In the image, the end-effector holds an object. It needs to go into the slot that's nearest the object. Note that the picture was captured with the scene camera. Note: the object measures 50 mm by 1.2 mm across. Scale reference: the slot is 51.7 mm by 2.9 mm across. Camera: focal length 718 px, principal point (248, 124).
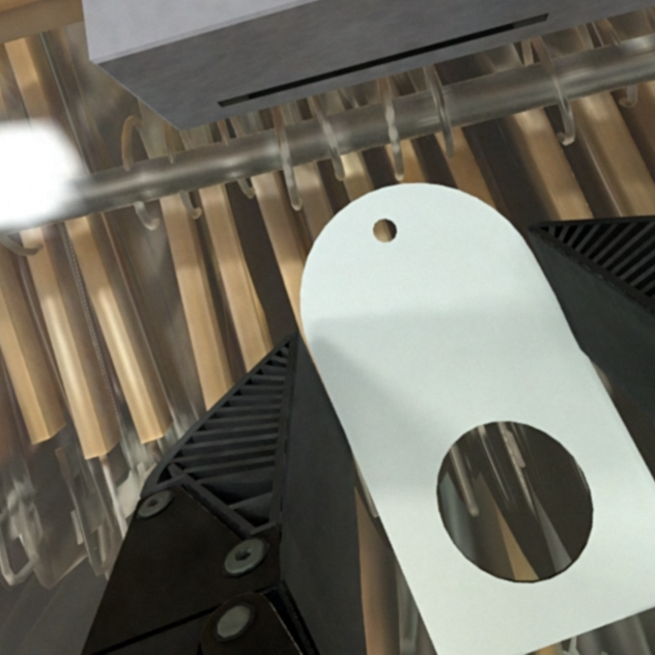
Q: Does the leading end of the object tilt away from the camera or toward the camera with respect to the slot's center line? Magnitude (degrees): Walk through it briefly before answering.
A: If it were straight, the object would be seen about 79° from end-on
It's seen about 82° from end-on
Its back end leans 82 - 79 = 3° away from the camera, so its leading end points toward the camera
So: toward, 3 deg
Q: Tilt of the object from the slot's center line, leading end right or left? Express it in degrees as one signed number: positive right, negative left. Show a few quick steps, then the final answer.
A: Leading end at (367, 194)
50 mm back along its center line: (476, 422)
If it were straight, that would be at (428, 438)
The difference has a component of 50.6 px right
At about 5.16 px/mm, that's 50.6 / 5.16 = 9.8 mm
Its back end leans asin(9.8 / 50) = 11° that way, so its leading end points left
So: -11
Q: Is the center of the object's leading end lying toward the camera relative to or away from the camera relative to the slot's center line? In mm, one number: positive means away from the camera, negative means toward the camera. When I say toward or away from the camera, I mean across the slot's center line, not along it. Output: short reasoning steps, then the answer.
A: Leading end at (367, 194), slot at (376, 62)
Gap along the axis ≈ 19.0 mm
Pushed straight in, it lands at (347, 113)
Its miss has a component of 41.8 px away from the camera
Scale that way ≈ 1.57 px/mm
Offset = 41.8 / 1.57 = 26.6 mm
So: 26.6
